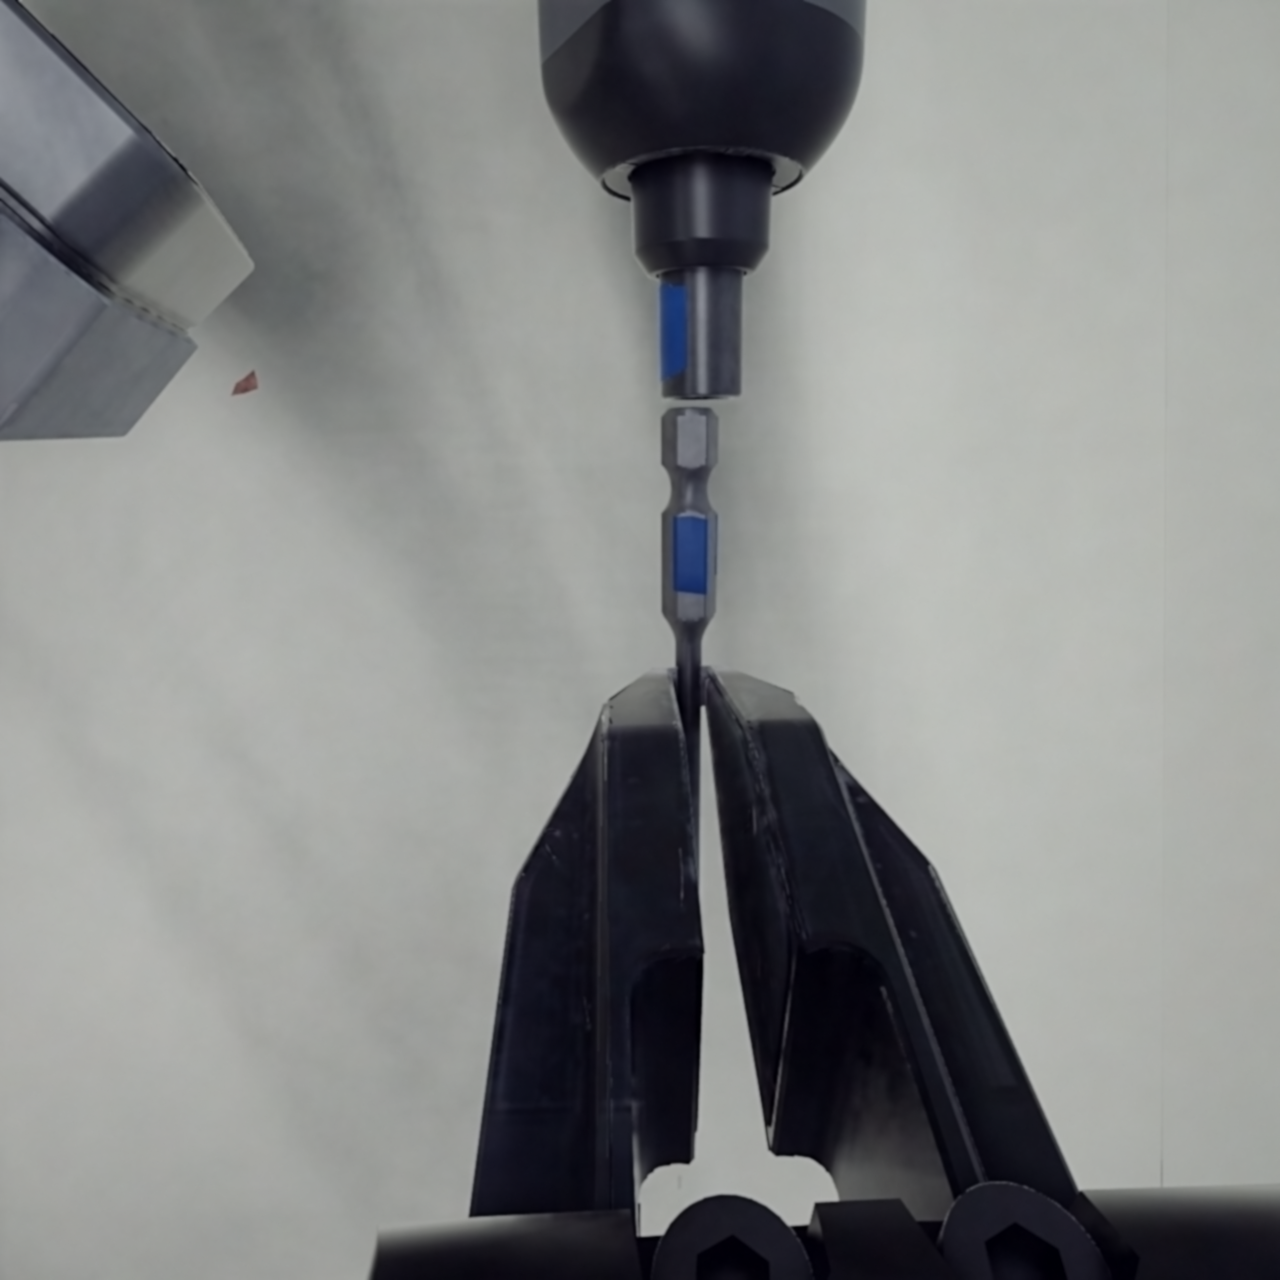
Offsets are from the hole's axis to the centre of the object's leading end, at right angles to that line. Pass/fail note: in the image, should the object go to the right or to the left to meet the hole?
To the right
